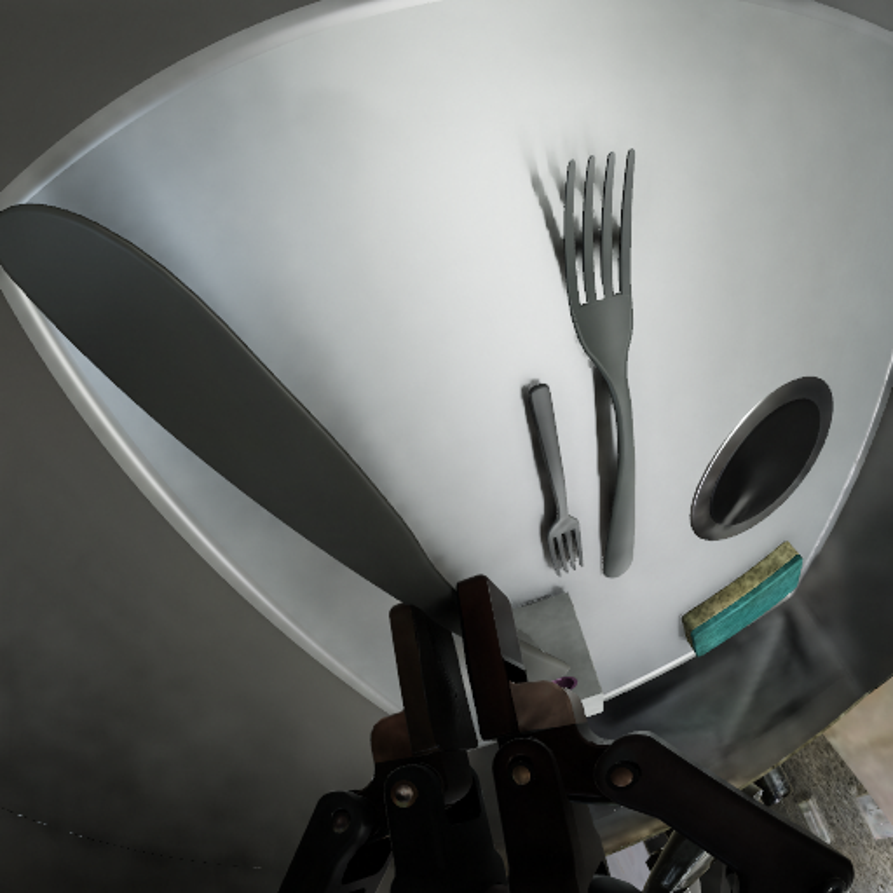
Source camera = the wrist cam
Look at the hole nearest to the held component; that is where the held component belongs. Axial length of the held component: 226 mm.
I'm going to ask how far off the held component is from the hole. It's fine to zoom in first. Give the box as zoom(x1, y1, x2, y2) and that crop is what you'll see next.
zoom(480, 590, 660, 770)
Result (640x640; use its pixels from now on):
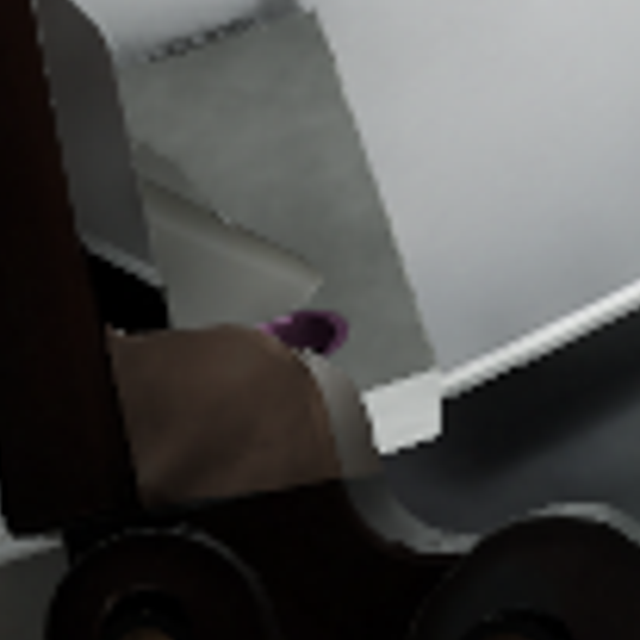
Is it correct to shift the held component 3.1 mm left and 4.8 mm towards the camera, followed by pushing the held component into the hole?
Not yet. Tilt the held component's back end 10° right and 6° away from the camera, pivoting on its leading end. Then make that move, and slide it straight in.
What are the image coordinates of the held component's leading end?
(265, 310)
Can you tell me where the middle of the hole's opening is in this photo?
(251, 352)
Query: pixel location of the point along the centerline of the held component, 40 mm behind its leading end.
(178, 253)
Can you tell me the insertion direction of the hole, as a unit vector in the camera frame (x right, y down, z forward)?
[0.29, 0.72, 0.63]
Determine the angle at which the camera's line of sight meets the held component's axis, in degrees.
16°
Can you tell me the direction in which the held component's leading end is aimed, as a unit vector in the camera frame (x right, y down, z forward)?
[0.43, 0.59, 0.69]
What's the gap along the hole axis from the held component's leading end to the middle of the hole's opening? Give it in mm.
Hard to tell at this size: roughly 0 to 4 mm. A closer look would settle it.
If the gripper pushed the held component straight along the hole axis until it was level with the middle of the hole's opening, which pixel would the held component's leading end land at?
(265, 311)
